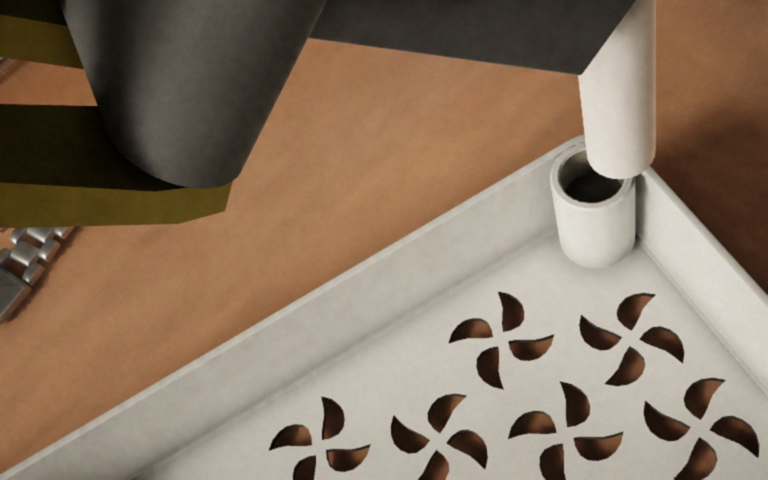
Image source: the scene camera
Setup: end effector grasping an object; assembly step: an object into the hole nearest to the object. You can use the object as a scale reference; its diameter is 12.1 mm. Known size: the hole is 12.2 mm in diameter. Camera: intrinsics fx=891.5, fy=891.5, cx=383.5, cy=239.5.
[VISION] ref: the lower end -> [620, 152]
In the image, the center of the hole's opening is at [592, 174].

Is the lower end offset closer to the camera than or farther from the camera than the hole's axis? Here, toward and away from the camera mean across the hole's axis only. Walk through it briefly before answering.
Lower end at [620, 152], hole at [592, 174]
Gap along the axis ≈ 8.8 mm
Pushed straight in, it lands at [621, 178]
Its miss has a component of 5.9 px closer to the camera
Scale that way ≈ 4.35 px/mm
Offset = 5.9 / 4.35 = 1.4 mm
Answer: closer

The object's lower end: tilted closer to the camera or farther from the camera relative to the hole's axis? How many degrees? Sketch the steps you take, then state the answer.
Lower end at [620, 152]
20 mm back along its center line: [616, 82]
If it were straight, that would be at [618, 83]
The difference has a component of 1.2 px farther from the camera
At about 4.8 px/mm, that's 1.2 / 4.8 = 0.2 mm
Its back end leans asin(0.2 / 20) = 1° that way, so its lower end points closer to the camera
Answer: 1° closer

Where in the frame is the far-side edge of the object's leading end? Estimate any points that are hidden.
[619, 125]

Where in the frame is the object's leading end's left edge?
[586, 155]

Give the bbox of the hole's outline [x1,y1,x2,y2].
[559, 148, 624, 201]

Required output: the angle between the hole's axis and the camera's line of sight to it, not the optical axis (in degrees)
33

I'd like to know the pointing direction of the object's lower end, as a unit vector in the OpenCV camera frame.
[0.25, 0.49, 0.83]
